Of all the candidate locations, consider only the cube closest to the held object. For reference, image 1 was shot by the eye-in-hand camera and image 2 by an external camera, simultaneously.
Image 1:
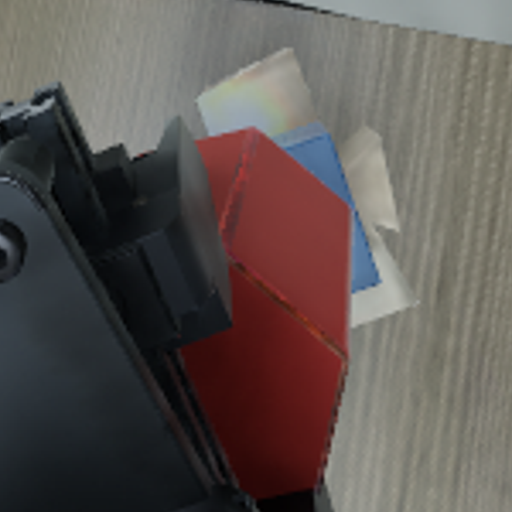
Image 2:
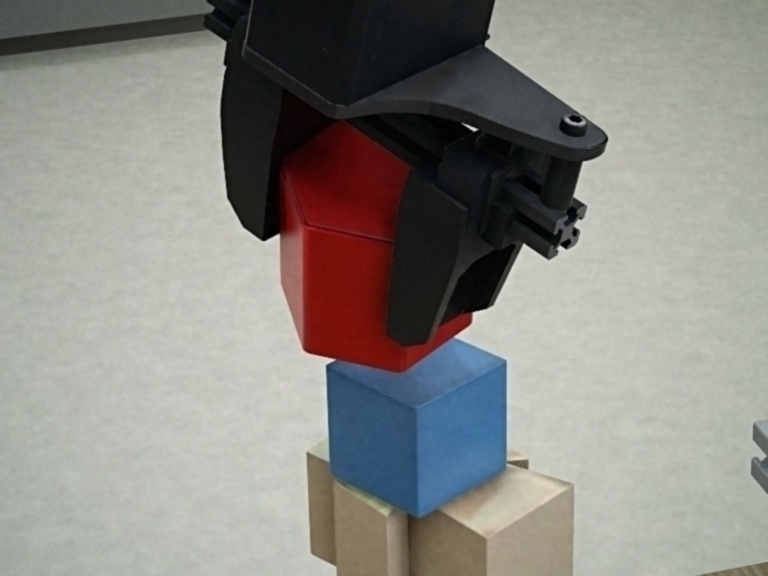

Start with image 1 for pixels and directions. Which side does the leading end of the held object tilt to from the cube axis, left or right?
Right
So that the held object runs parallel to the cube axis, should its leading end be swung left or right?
Left
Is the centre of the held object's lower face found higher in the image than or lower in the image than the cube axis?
Higher
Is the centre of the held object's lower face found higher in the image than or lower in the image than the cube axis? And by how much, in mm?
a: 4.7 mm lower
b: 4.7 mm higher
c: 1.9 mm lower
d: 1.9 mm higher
d
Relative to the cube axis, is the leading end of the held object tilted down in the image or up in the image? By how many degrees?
Up, 18.5 deg
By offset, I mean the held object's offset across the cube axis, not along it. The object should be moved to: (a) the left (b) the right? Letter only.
b
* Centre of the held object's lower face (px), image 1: [232, 239]
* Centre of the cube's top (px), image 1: [281, 232]
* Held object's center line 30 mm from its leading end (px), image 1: [205, 344]
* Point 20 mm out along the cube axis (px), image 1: [283, 255]
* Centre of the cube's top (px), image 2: [416, 361]
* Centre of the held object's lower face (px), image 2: [375, 303]
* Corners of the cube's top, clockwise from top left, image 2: [323, 364], [415, 318], [509, 359], [416, 407]
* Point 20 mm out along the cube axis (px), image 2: [414, 284]
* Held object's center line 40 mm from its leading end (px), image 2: [378, 175]
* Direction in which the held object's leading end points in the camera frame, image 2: [-0.02, 0.69, 0.72]
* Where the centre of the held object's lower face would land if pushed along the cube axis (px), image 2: [377, 367]
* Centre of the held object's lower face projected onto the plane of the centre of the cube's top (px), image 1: [234, 221]
